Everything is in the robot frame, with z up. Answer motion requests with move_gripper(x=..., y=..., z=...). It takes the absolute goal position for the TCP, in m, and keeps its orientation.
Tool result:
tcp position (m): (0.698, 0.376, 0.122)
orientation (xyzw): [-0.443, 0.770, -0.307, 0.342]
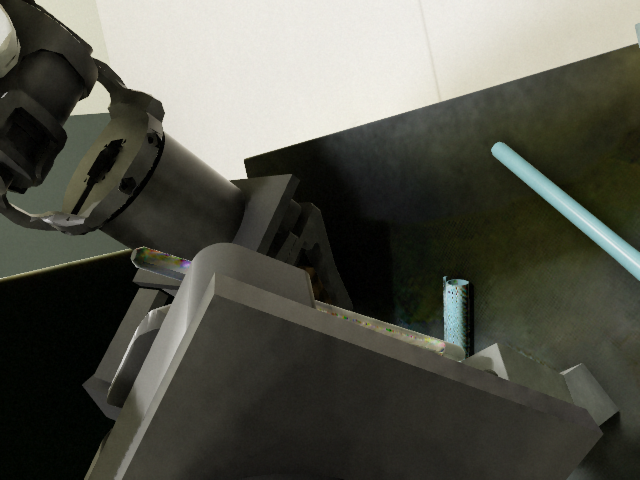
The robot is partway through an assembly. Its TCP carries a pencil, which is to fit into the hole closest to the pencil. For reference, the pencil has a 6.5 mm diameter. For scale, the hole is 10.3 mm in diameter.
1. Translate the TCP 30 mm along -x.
move_gripper(x=0.668, y=0.376, z=0.122)
